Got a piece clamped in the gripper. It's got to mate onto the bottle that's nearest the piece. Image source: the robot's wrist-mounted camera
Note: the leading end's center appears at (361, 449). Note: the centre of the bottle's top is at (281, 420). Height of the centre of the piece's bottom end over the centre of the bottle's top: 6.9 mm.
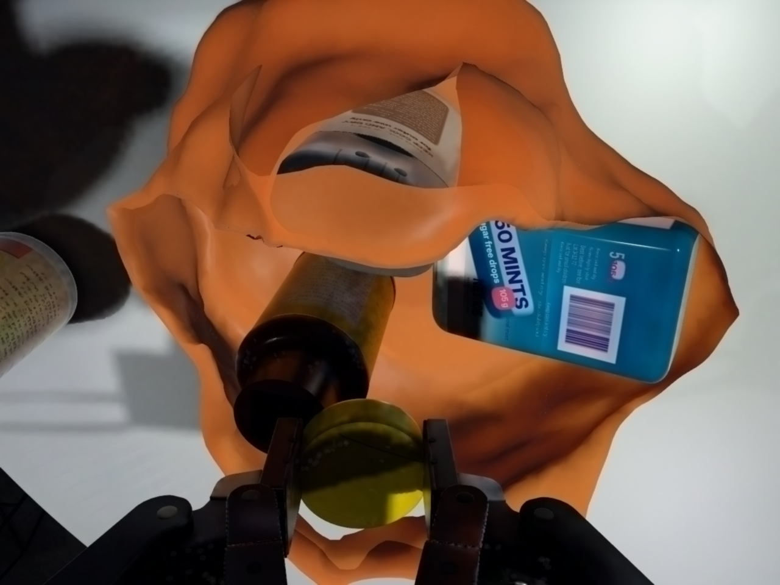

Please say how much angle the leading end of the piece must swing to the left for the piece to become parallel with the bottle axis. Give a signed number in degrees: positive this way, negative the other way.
-11

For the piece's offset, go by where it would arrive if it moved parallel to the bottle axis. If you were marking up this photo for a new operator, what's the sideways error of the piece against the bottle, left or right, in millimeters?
Right, 28.0 mm

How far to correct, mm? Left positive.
28.0 mm
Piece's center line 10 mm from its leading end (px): (362, 471)
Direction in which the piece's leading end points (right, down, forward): [-0.05, -0.46, 0.89]
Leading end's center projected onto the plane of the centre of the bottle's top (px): (365, 435)
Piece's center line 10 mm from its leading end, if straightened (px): (355, 471)
